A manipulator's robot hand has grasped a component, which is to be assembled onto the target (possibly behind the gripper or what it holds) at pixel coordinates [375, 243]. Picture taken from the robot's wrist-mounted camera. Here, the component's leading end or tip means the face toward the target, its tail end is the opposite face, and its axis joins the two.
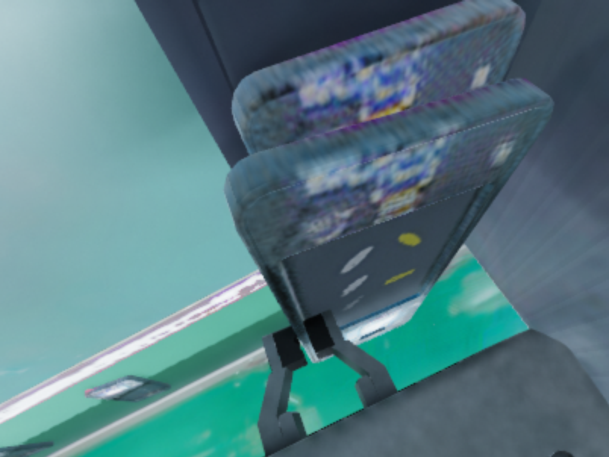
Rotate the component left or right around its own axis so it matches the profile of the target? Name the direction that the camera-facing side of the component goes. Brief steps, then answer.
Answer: Across its leading end, its midline runs from [288, 315] to [433, 255]
Matched to the target, that would run from [289, 317] to [435, 252]
So it's rolled about 4° right
Answer: Left

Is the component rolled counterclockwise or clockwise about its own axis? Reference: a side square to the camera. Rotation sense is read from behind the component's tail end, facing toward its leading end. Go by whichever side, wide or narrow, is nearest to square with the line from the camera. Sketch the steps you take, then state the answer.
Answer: Across its leading end, its midline runs from [288, 315] to [433, 255]
Square to the camera, that would run from [295, 321] to [438, 244]
So it's rolled about 16° clockwise
Answer: Clockwise

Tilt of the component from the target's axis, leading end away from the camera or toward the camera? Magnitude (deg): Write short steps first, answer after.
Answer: If it were straight, the component would be seen about 69° from end-on
It's seen about 68° from end-on
Its tail end leans 69 - 68 = 1° toward the camera, so its leading end points away from the camera
Answer: Away, 1 degree
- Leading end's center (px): [364, 283]
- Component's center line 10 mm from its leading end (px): [373, 299]
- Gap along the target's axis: 18.3 mm
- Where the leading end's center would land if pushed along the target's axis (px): [350, 256]
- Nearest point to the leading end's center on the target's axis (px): [391, 270]
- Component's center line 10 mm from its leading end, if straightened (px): [373, 299]
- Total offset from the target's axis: 15.7 mm
